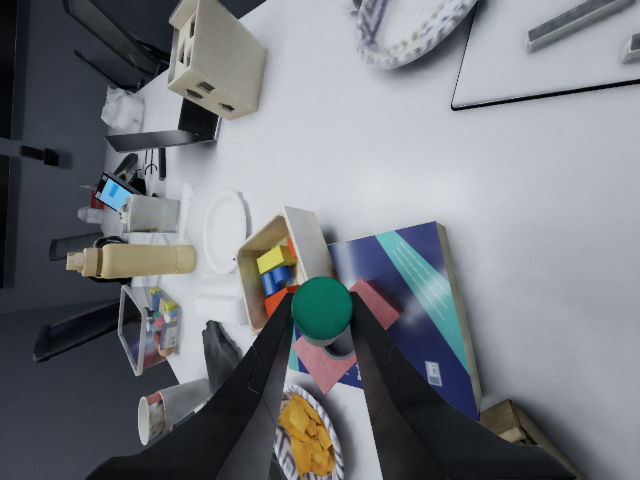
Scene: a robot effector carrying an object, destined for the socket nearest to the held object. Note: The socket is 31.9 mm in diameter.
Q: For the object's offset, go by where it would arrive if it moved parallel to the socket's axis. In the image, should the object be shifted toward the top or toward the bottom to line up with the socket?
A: Toward the bottom
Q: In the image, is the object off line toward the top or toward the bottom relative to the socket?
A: Toward the top
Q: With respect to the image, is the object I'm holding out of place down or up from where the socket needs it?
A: up
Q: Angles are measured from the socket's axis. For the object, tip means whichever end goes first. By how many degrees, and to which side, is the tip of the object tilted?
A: 12° to the left
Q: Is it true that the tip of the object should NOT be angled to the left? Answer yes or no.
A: yes
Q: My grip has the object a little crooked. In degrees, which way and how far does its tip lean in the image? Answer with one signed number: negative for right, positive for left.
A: 12°
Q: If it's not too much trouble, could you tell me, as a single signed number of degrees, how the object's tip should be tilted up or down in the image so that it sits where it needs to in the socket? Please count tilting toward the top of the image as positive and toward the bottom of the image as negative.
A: +8°
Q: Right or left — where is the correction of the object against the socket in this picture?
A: Right
